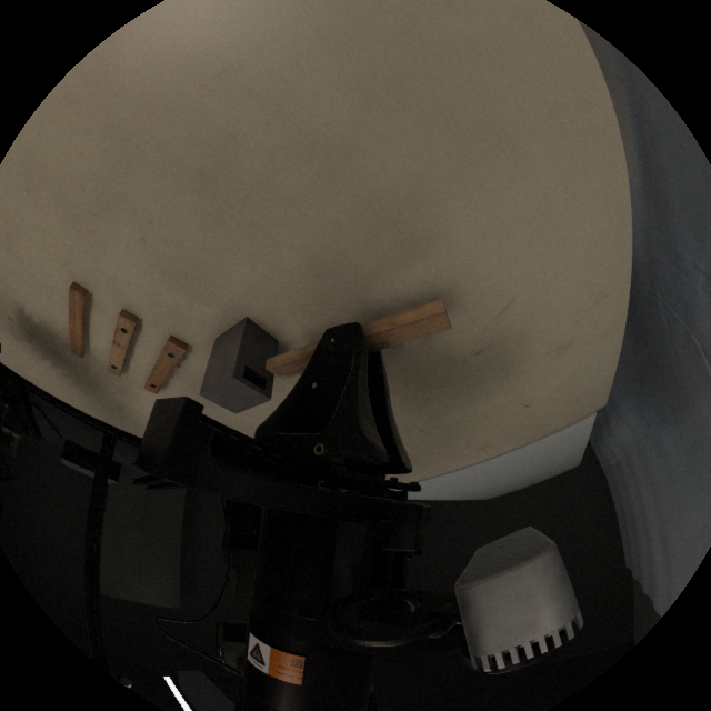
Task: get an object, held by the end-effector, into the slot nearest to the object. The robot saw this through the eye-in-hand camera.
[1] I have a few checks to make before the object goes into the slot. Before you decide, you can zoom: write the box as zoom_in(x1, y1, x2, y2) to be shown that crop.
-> zoom_in(220, 310, 340, 430)
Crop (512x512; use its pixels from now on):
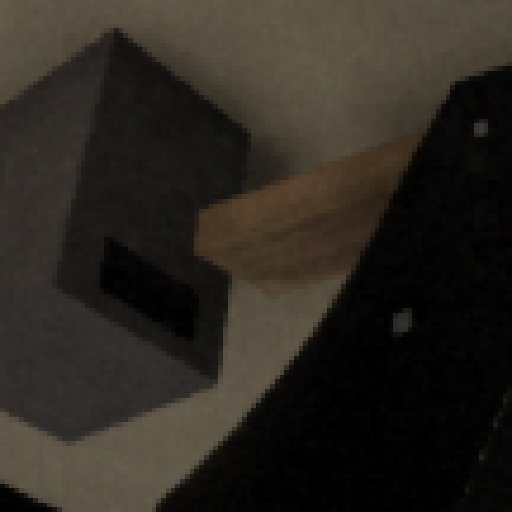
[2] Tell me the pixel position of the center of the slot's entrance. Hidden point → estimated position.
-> (150, 290)
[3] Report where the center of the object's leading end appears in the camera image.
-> (235, 255)
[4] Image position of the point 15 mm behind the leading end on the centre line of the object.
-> (313, 229)
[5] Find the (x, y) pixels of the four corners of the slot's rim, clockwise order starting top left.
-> (107, 234), (200, 294), (193, 344), (96, 286)
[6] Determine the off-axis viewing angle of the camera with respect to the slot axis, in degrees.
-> 47
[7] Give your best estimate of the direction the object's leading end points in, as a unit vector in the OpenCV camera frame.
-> [-0.89, 0.27, 0.36]
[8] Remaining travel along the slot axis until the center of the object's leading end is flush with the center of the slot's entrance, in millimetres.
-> 14.1 mm
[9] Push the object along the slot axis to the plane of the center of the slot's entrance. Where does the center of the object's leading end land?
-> (173, 285)
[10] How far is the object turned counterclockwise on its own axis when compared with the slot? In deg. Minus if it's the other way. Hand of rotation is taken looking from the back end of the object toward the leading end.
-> 7
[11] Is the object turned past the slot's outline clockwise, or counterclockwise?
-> counterclockwise
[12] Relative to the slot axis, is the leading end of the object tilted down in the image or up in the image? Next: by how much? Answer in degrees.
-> 6° up
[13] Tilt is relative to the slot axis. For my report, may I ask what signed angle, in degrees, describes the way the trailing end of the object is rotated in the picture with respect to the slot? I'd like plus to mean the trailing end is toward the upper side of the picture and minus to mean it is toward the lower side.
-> -6°
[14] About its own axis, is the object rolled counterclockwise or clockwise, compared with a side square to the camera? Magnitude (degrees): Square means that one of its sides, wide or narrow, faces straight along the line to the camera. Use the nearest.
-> 34° clockwise
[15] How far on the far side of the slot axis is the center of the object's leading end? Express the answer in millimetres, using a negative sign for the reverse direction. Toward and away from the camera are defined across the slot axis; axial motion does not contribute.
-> 5.3
